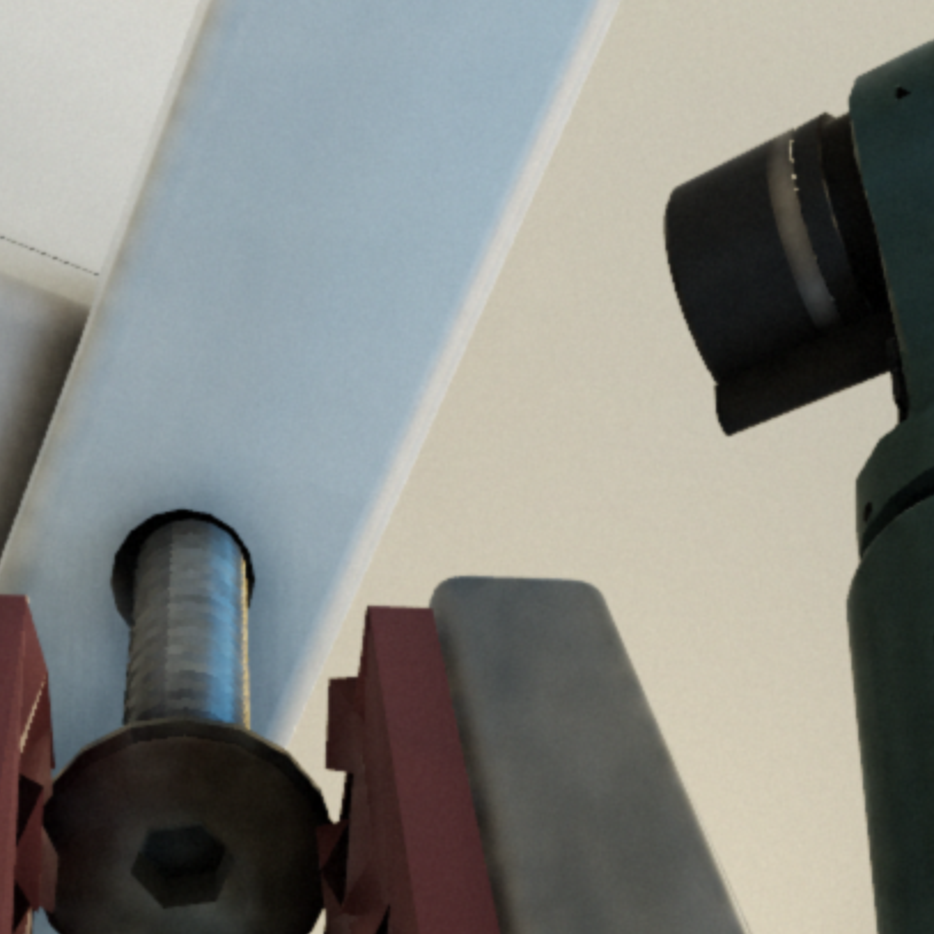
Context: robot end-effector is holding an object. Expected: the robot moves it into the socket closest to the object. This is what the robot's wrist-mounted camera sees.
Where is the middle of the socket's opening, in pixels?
(182, 581)
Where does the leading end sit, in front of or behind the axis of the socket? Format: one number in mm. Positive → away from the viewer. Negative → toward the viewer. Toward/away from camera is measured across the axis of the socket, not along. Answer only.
-1.5
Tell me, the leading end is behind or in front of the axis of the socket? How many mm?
in front, 1.5 mm
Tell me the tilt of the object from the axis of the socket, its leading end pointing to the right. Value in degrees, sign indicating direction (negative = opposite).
1.1
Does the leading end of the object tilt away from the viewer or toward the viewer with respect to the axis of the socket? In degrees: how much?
toward, 6.3 degrees
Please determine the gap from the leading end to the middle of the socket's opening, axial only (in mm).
3.2 mm
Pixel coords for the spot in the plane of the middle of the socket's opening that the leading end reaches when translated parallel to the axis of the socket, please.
(189, 547)
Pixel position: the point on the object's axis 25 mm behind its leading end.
(182, 854)
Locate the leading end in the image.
(190, 567)
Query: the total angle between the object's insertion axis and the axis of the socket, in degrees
6.4 degrees
